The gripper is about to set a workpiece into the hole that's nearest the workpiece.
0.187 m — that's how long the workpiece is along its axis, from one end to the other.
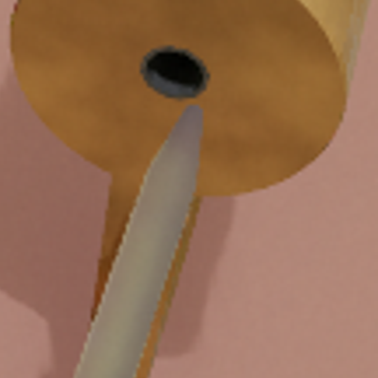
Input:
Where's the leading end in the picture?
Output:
(194, 111)
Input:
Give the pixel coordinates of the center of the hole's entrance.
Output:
(174, 73)
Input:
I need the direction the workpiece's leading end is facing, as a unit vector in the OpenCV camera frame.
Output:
[0.21, -0.58, 0.79]
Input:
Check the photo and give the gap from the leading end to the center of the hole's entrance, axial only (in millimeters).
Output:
3.5 mm
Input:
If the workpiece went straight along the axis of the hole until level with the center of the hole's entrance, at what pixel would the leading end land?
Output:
(203, 83)
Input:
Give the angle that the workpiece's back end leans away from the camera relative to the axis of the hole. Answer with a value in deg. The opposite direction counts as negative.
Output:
2
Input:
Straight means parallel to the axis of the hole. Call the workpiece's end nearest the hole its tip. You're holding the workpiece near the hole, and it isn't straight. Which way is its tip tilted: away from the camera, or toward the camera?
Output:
toward
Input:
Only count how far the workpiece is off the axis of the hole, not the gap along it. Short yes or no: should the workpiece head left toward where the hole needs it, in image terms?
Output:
Yes
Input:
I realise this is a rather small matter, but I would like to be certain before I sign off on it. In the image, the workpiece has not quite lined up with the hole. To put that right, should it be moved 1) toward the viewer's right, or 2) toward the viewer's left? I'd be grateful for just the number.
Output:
2
